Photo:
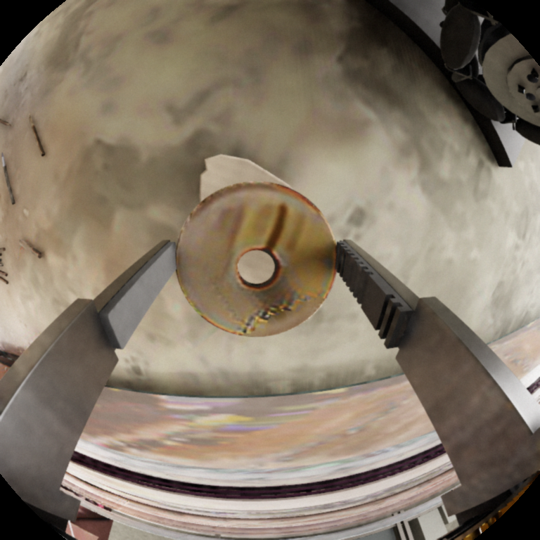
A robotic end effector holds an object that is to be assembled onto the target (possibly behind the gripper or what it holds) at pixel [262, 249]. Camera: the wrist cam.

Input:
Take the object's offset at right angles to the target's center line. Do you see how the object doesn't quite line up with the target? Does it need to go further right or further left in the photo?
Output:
It needs to go further right.
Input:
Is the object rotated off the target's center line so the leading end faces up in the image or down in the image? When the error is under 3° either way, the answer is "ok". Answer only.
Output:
ok
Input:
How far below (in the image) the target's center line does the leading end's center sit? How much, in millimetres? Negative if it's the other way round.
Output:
-8.1
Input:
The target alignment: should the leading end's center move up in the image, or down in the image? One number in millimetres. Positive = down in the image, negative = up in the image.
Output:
8.1
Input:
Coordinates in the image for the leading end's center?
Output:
(256,266)
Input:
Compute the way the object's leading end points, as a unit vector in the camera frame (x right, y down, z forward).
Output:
[-0.05, -0.33, 0.94]
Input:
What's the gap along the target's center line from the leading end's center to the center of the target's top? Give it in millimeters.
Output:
Hard to tell when looking along the axis: roughly 46 to 63 mm. A side view would help.
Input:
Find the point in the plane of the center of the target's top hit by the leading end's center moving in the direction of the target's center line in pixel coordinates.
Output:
(257,238)
